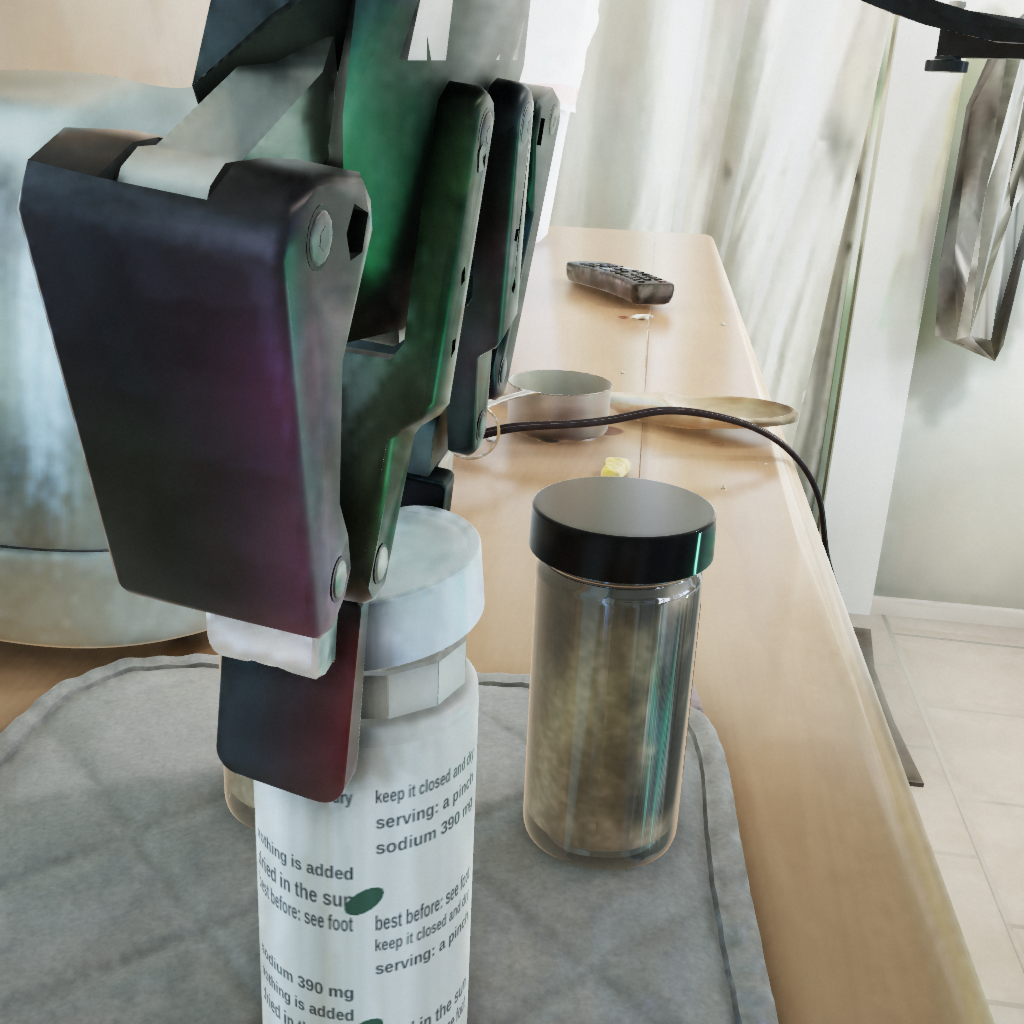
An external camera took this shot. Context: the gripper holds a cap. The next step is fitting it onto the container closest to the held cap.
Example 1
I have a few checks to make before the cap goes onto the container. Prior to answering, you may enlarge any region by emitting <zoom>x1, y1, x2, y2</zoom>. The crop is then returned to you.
<zoom>140, 460, 550, 870</zoom>
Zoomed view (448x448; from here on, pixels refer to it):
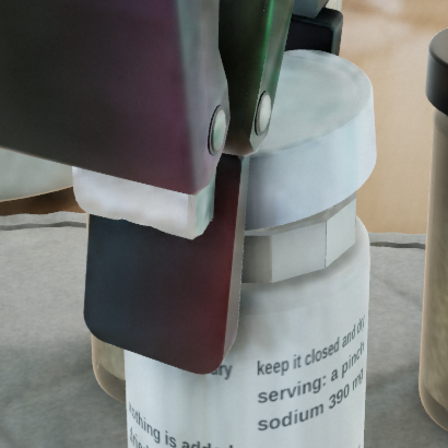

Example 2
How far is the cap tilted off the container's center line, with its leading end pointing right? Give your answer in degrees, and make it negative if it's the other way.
5

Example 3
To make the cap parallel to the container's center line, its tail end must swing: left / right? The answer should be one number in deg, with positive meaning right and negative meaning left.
5
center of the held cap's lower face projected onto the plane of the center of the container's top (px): (244, 192)
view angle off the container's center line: 64°
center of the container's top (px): (247, 182)
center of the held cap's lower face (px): (243, 164)
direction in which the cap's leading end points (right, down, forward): [0.04, 0.92, 0.39]

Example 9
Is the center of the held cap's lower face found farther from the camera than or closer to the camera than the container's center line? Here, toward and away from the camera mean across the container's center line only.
closer

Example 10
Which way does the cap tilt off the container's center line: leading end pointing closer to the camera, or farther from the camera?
farther

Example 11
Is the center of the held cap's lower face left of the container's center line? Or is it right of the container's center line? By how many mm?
0.5 mm left
